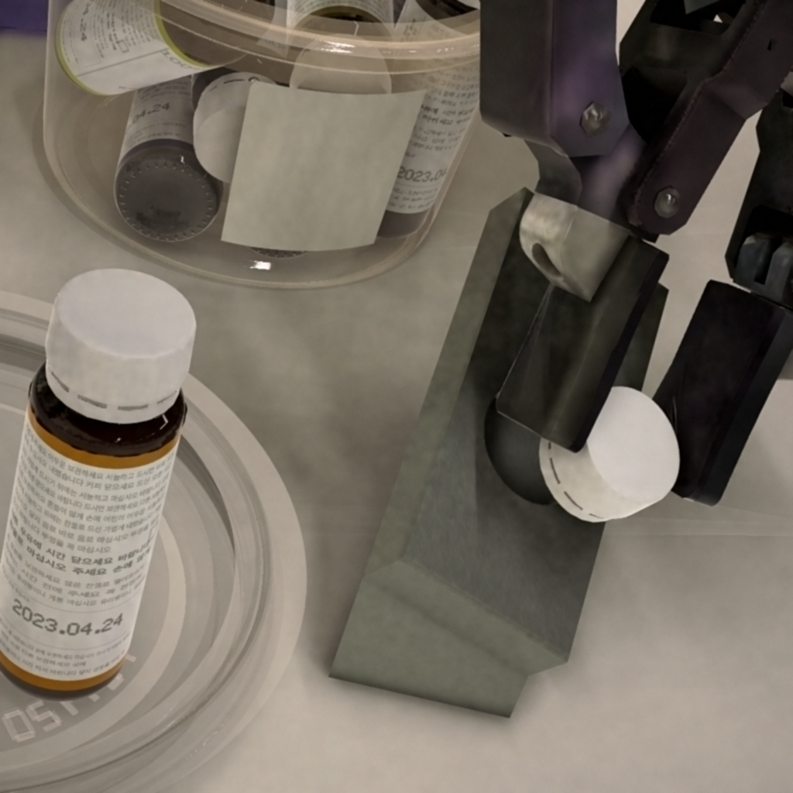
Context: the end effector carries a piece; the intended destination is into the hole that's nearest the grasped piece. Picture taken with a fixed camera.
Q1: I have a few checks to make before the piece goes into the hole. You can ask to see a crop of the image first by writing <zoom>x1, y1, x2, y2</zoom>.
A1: <zoom>380, 240, 760, 620</zoom>
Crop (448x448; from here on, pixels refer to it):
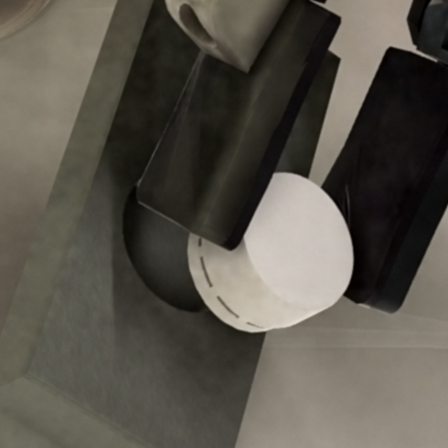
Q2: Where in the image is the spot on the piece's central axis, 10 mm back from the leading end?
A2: [284, 247]
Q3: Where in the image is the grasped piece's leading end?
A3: [241, 266]
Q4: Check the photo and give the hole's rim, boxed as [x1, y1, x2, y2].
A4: [122, 168, 243, 312]
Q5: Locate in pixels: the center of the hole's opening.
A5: [183, 239]
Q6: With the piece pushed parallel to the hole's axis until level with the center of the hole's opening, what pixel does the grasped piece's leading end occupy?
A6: [198, 286]
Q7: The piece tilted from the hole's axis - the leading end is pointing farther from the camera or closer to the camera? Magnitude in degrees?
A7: 0°
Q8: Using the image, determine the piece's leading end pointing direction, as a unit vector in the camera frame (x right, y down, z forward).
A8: [-0.55, 0.31, 0.77]
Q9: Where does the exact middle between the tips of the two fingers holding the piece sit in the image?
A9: [258, 255]
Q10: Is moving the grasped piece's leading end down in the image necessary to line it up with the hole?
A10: No
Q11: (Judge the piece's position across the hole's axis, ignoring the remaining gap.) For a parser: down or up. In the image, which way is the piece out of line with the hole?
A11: down
